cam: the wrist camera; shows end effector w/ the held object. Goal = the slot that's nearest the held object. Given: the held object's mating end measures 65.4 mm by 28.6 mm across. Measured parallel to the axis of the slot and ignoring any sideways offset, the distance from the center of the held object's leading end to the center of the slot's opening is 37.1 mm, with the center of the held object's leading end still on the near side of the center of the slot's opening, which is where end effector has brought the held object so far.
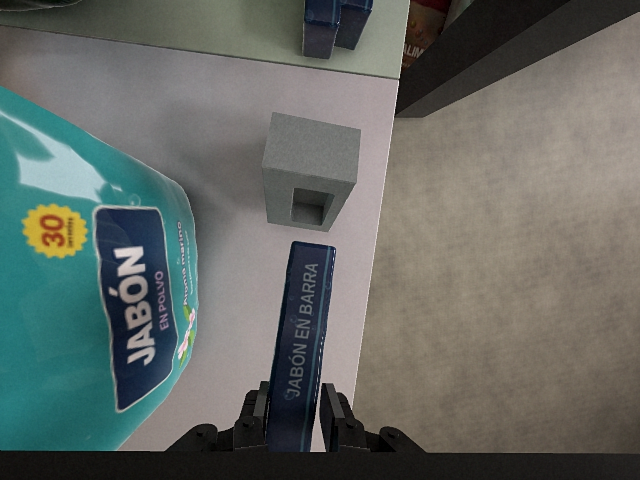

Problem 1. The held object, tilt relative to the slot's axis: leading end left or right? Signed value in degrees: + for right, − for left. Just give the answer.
+1
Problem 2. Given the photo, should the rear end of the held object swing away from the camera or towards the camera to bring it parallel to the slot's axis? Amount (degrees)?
towards, 9°
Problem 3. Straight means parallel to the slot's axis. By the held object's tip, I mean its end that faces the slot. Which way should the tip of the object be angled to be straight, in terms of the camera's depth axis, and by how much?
Away from the camera, 9°
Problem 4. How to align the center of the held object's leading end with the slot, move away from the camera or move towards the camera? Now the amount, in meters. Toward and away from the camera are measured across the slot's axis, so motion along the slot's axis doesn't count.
away, 0.018 m
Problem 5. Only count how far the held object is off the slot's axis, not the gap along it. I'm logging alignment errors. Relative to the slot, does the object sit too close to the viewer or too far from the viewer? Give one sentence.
It sits too close to the viewer.
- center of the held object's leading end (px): (310, 247)
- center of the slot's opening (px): (309, 209)
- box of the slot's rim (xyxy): [289, 186, 336, 226]
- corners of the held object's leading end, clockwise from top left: (292, 238), (337, 245), (323, 253), (290, 249)
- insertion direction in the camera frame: [0.11, -0.95, 0.30]
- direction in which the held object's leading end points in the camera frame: [0.14, -0.98, 0.14]
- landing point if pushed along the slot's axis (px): (316, 200)
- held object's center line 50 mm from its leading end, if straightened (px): (300, 320)
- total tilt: 9°
